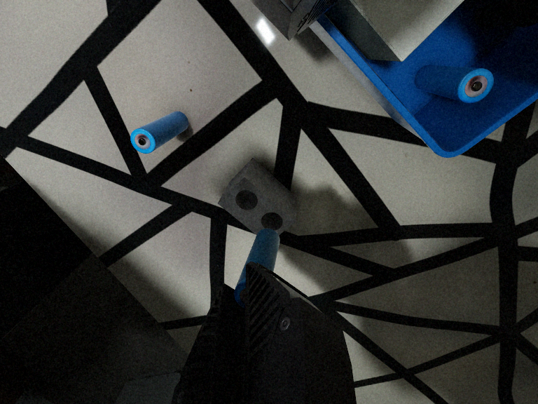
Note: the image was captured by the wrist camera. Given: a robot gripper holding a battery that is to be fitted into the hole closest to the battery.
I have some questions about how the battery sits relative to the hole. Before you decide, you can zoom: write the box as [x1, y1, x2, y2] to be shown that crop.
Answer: [180, 160, 320, 300]
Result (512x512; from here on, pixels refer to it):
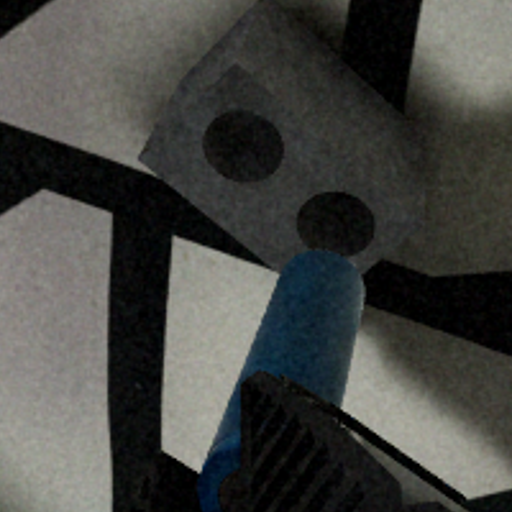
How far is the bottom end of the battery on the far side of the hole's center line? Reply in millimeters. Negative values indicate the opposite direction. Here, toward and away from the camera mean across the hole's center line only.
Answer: -7.2
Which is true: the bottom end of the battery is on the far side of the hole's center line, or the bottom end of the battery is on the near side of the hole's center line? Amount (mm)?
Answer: Near side, 7.2 mm
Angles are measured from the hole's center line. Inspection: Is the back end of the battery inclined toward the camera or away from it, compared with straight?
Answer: The back end is inclined 9.3° toward the camera.
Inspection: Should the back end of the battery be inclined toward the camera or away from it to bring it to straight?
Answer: The back end should be inclined 9.3° away from the camera.
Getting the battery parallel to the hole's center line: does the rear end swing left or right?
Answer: Right
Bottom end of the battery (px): (321, 288)
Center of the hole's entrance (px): (335, 225)
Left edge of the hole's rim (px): (296, 219)
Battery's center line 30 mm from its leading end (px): (298, 364)
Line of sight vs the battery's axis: 28.2°
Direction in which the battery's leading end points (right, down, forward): [0.13, -0.33, 0.94]
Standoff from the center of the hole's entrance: 35.2 mm
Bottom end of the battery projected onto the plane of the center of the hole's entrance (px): (336, 200)
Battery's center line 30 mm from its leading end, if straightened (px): (304, 388)
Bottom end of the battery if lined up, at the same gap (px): (321, 316)
